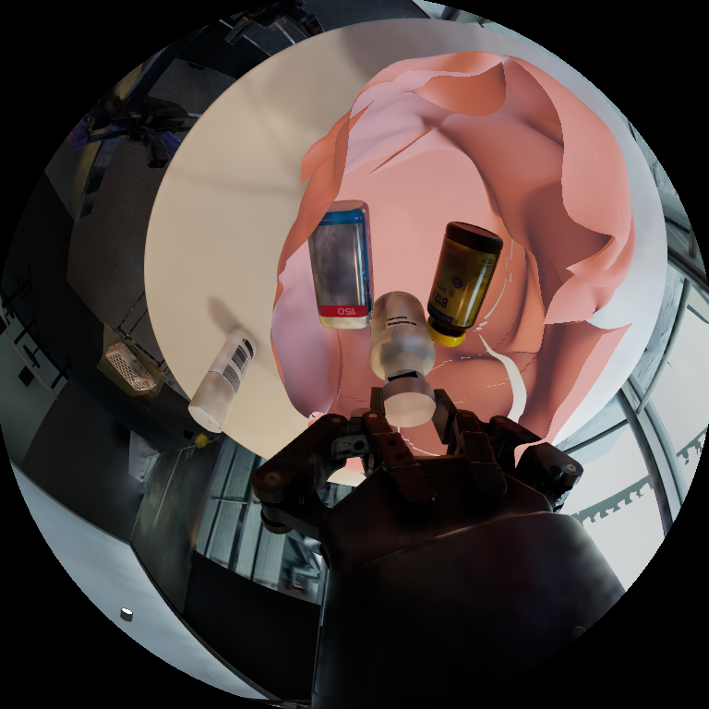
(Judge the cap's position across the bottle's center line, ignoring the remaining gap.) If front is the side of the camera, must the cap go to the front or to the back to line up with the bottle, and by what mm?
To the back, 1.9 mm.

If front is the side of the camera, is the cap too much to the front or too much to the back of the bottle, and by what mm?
Too much to the front, 1.9 mm.

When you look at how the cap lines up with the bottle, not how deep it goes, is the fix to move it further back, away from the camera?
Yes

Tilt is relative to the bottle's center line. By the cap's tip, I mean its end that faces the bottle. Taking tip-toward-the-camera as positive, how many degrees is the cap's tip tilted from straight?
-3.9 degrees

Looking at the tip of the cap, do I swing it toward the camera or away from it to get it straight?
Toward
